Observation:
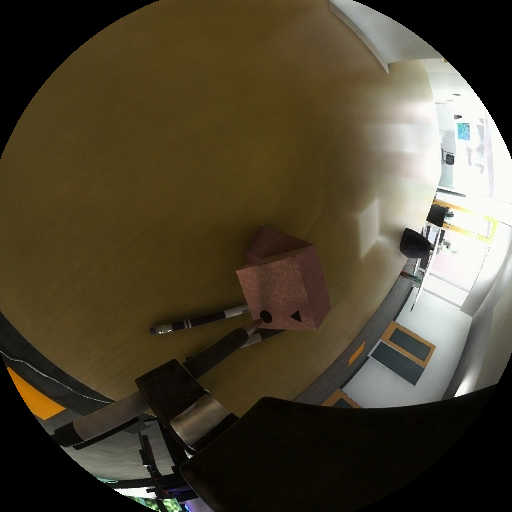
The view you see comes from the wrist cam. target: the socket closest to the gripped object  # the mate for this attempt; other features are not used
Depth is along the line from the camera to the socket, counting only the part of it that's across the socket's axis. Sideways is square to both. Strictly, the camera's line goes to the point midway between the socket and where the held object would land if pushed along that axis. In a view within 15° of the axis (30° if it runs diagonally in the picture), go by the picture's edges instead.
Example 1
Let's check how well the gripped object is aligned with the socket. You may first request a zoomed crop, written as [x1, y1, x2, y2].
[210, 280, 310, 380]
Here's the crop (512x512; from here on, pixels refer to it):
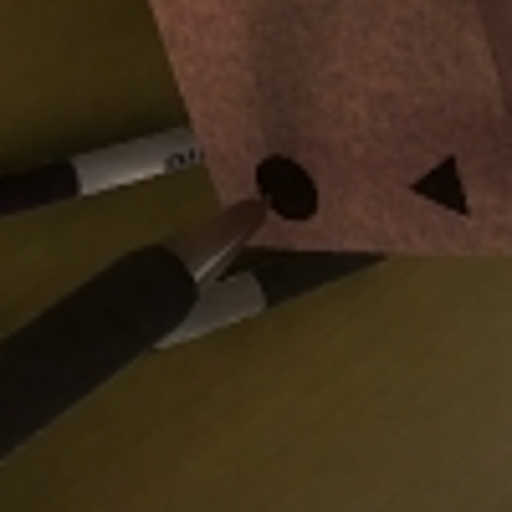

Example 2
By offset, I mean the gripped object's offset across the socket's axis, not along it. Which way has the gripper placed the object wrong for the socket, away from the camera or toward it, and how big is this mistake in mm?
Away from the camera, 2 mm.

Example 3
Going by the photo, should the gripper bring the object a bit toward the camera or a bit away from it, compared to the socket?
A bit toward the camera, 2 mm.
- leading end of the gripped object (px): [269, 198]
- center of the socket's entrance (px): [286, 189]
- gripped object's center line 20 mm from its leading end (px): [159, 284]
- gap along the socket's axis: 2 mm
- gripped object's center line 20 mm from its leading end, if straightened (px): [160, 283]
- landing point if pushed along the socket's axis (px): [276, 192]
